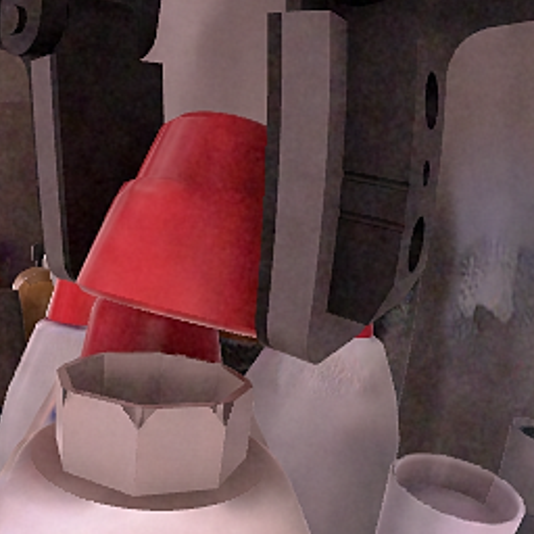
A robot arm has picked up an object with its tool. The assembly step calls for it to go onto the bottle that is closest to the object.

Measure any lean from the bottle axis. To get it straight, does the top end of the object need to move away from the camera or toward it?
Toward
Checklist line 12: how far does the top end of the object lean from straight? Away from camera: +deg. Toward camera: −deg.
5°
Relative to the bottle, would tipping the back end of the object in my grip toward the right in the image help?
No
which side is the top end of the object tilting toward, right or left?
right
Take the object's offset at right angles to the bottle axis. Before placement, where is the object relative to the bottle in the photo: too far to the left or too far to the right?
It's too far to the right.
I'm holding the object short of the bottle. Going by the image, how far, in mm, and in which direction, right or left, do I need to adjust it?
5.0 mm, left
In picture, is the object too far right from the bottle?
Yes
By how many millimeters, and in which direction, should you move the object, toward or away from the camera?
5.8 mm toward the camera
